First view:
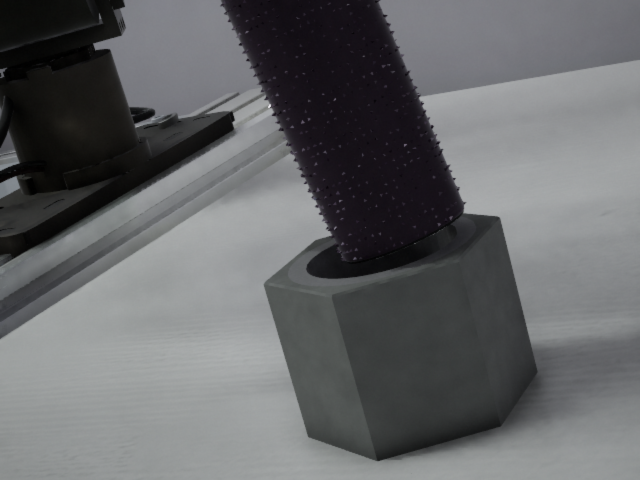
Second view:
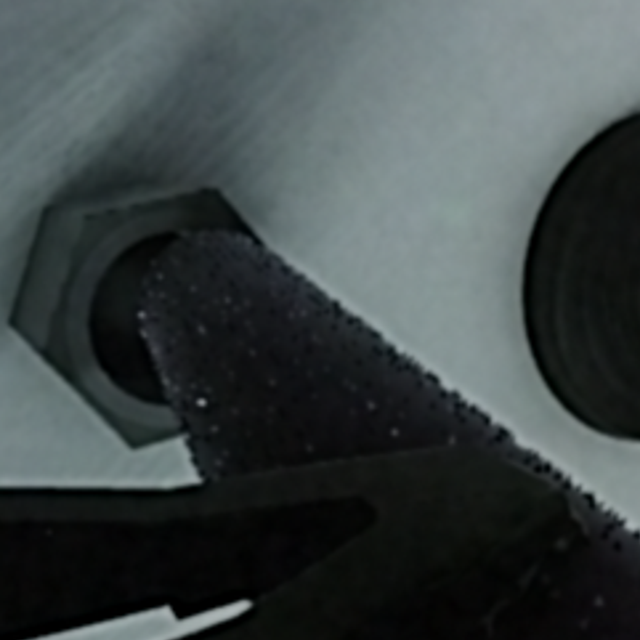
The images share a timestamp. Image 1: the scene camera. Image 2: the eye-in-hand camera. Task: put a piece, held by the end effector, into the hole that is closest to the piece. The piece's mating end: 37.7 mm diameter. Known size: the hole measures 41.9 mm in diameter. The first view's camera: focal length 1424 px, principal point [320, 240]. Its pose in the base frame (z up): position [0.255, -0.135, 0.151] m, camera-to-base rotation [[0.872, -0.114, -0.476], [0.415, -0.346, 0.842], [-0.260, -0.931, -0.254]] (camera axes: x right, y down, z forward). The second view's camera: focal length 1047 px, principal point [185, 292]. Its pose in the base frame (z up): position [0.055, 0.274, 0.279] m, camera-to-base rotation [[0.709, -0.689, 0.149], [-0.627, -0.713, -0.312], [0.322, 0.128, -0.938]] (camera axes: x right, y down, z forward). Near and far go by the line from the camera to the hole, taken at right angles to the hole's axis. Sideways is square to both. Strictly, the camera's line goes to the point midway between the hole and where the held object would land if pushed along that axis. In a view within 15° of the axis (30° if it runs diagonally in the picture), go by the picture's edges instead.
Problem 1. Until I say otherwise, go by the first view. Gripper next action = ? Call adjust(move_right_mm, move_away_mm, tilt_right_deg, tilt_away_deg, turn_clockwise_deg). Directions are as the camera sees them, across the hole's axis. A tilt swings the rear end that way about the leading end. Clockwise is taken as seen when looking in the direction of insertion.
adjust(-7.1, 5.9, 9, -6, 0)
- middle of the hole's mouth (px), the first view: [381, 249]
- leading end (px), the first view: [405, 236]
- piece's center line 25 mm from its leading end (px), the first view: [367, 150]
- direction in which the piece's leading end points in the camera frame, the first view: [0.41, 0.90, 0.14]
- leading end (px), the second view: [211, 301]
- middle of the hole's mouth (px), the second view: [174, 319]
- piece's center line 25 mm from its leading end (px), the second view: [233, 330]
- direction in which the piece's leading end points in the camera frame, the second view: [-0.16, -0.24, 0.96]
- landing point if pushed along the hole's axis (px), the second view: [207, 299]
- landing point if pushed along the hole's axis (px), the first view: [408, 248]
